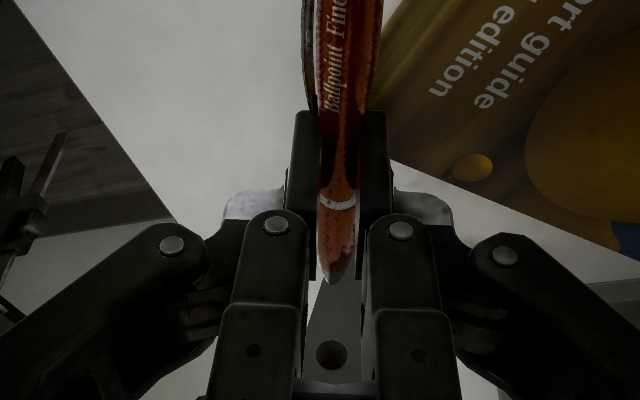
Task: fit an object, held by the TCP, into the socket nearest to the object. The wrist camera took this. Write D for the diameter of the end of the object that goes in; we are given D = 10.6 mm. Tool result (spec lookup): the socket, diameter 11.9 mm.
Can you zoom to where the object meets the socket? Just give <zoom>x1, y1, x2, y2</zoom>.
<zoom>210, 160, 450, 400</zoom>
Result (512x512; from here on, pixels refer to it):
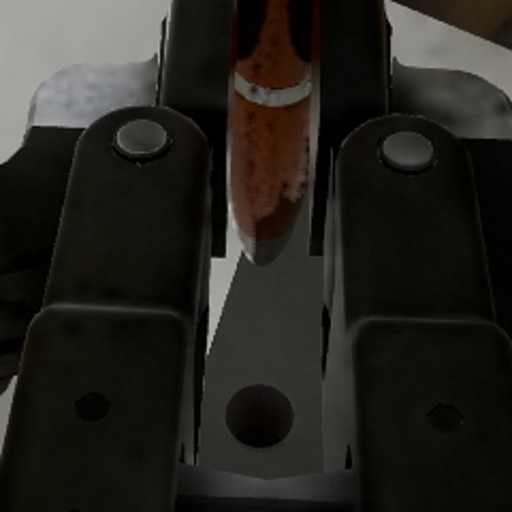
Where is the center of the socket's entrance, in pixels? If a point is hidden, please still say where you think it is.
(259, 415)
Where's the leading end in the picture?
(261, 256)
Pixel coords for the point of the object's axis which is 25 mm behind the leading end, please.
(267, 177)
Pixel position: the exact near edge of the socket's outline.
(256, 447)
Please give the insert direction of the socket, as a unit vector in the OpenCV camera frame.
[-0.03, 0.64, 0.77]
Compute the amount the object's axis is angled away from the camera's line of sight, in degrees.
27
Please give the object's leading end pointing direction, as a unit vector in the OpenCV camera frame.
[-0.02, 0.55, 0.83]
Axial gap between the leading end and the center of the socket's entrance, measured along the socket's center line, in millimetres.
35.1 mm
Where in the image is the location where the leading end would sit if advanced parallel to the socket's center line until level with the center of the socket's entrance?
(253, 364)
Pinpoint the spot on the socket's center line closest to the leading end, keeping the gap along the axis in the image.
(269, 310)
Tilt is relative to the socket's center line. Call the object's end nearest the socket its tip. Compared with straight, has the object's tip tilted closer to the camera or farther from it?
Farther from the camera.
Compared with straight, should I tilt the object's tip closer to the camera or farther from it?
Closer to the camera.
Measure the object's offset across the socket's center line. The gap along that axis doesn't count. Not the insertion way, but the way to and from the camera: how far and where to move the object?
9.6 mm closer to the camera
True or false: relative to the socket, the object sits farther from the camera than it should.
True
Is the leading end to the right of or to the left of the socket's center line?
left
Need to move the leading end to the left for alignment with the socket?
no
